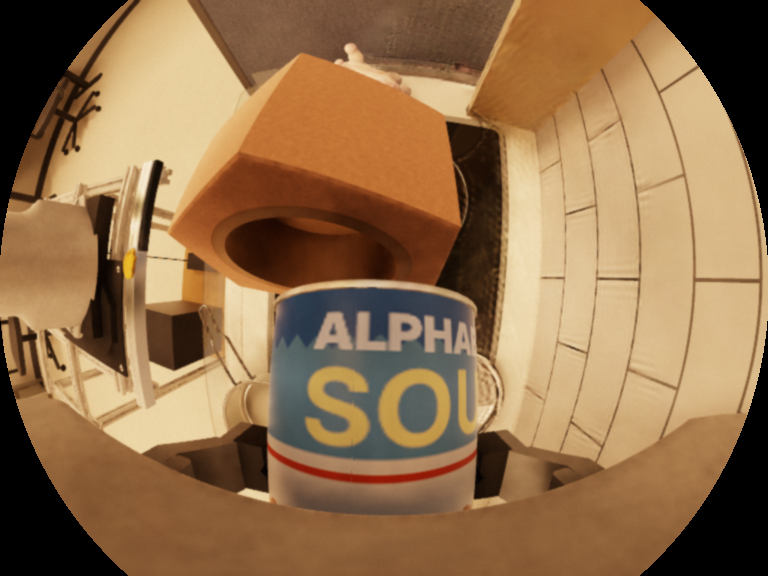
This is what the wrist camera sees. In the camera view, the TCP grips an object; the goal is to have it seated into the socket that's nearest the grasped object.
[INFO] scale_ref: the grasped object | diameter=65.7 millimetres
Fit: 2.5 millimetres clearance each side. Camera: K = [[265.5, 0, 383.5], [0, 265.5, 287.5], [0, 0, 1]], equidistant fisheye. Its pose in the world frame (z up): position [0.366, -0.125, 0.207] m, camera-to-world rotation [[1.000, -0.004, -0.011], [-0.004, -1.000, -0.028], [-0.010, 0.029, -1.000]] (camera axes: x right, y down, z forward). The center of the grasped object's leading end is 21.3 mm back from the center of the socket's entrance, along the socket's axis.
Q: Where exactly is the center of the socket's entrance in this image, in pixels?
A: (309, 265)

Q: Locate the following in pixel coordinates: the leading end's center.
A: (375, 315)

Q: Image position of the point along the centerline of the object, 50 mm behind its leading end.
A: (371, 466)

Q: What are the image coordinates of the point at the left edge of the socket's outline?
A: (229, 257)

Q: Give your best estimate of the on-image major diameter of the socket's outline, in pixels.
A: 174 px

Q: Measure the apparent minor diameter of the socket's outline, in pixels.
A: 71 px

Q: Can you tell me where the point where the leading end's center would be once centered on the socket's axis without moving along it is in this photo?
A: (302, 317)

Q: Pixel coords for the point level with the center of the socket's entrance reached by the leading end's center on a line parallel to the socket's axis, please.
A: (378, 257)

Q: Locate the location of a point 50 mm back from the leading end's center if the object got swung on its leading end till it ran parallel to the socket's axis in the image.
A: (367, 465)

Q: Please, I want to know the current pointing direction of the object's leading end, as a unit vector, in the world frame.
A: [0.02, 0.93, -0.37]

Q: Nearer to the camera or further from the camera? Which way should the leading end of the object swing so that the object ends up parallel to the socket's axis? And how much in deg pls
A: Nearer, 2°

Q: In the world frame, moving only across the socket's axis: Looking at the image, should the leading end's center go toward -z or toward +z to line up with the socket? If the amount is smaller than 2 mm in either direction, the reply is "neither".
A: -z

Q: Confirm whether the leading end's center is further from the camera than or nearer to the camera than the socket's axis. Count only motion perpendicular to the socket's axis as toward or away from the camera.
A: Nearer

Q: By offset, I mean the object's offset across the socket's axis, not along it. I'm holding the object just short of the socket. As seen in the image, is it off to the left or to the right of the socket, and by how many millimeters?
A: To the right, 26 mm

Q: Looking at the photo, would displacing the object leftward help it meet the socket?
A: Yes

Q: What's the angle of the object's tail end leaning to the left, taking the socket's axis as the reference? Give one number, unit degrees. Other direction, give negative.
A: -1

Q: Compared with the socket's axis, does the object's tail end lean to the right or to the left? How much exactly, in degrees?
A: Right, 1°
